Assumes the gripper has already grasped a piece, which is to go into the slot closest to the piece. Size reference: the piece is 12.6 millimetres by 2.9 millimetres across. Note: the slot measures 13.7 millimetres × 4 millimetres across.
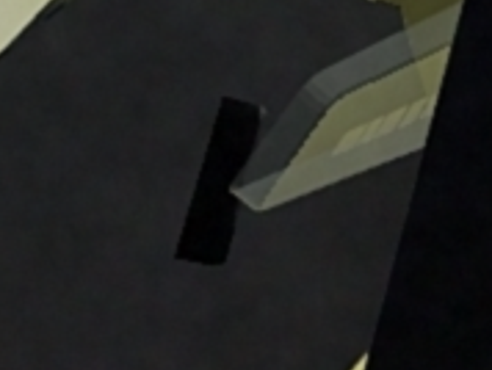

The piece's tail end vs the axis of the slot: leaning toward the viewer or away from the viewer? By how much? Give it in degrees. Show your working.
If it were straight, the piece would be seen about 18° from end-on
It's seen about 32° from end-on
Its tail end leans 32 - 18 = 14° away from the viewer, so its leading end points toward the viewer
Final answer: away, 14 degrees
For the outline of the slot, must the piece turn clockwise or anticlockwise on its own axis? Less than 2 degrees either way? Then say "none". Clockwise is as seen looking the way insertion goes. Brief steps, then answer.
Across its leading end, its midline runs from (267, 133) to (294, 155)
Matched to the slot, that would run from (264, 139) to (296, 149)
So it's rolled about 23° clockwise
Final answer: anticlockwise
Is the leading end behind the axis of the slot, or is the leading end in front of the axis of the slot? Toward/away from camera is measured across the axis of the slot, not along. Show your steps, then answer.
Leading end at (280, 144), slot at (223, 180)
Gap along the axis ≈ 8.5 mm
Pushed straight in, it lands at (251, 157)
Its miss has a component of 34.5 px away from the viewer
Scale that way ≈ 12.48 px/mm
Offset = 34.5 / 12.48 = 2.8 mm
Final answer: behind
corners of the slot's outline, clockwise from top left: (223, 95), (269, 108), (223, 268), (174, 258)
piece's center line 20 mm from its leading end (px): (425, 79)
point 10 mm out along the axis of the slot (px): (257, 166)
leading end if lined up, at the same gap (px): (251, 168)
